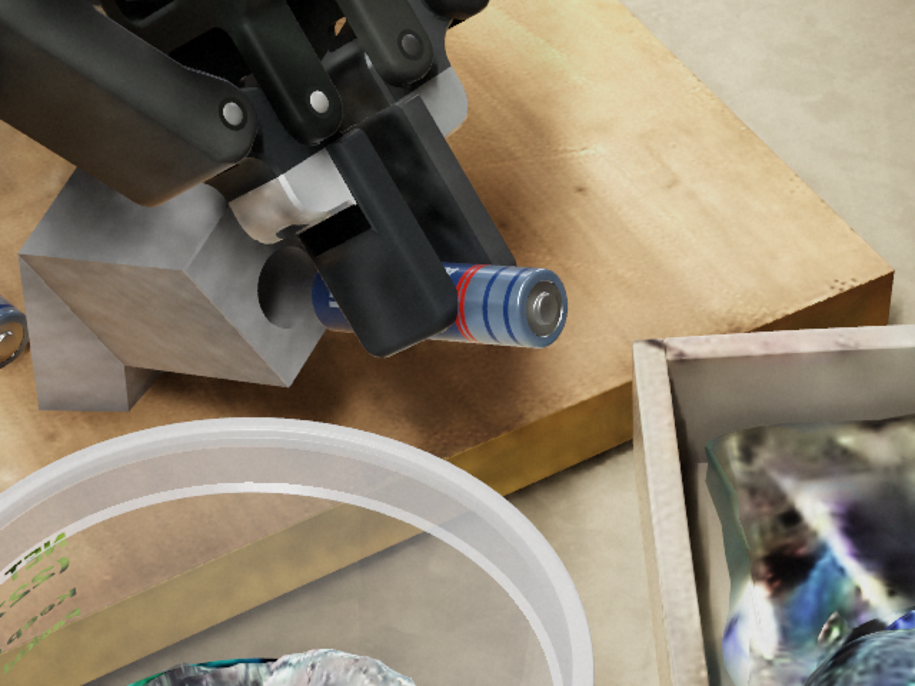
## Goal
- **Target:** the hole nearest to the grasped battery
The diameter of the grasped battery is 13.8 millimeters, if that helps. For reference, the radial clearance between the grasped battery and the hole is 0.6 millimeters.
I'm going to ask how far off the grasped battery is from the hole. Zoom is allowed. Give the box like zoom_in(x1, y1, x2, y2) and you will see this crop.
zoom_in(200, 100, 560, 460)
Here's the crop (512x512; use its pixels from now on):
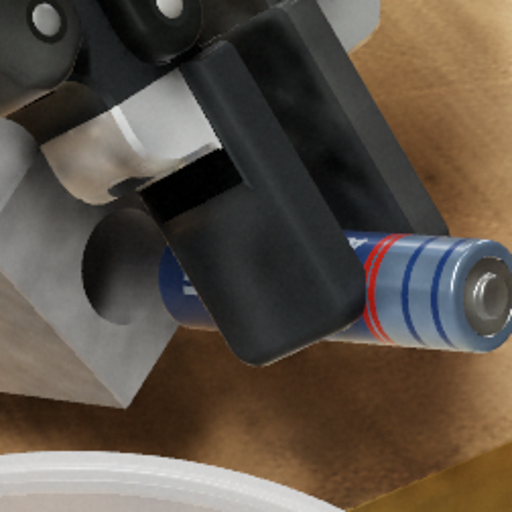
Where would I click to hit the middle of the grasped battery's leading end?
(192, 274)
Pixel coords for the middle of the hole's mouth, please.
(125, 266)
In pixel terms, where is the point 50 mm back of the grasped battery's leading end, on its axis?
(493, 296)
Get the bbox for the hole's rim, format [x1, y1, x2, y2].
[81, 208, 168, 324]
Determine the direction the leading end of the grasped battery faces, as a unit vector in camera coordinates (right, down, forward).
[-0.75, -0.06, 0.66]
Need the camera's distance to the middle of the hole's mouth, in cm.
61.7 cm
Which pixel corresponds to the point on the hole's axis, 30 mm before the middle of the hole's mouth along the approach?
(288, 283)
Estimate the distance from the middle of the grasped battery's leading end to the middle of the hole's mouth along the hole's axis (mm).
8 mm
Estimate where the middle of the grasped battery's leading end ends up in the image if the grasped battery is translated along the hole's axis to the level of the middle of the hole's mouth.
(151, 270)
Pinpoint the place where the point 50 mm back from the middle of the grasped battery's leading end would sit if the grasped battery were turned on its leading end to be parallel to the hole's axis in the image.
(476, 304)
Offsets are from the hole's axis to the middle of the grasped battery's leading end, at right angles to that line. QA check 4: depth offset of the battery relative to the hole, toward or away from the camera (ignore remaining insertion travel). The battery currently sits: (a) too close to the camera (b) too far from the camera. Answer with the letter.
b
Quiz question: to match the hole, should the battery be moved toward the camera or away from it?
Toward it
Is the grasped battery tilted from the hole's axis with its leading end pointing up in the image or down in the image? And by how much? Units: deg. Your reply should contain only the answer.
down, 1.3 deg
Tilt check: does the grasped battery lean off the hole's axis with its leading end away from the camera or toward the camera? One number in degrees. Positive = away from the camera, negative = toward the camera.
-3.4
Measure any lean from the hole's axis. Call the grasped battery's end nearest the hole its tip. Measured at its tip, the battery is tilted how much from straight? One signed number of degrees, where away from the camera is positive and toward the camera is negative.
-3.4°
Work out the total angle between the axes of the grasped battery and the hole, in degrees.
3.6 deg
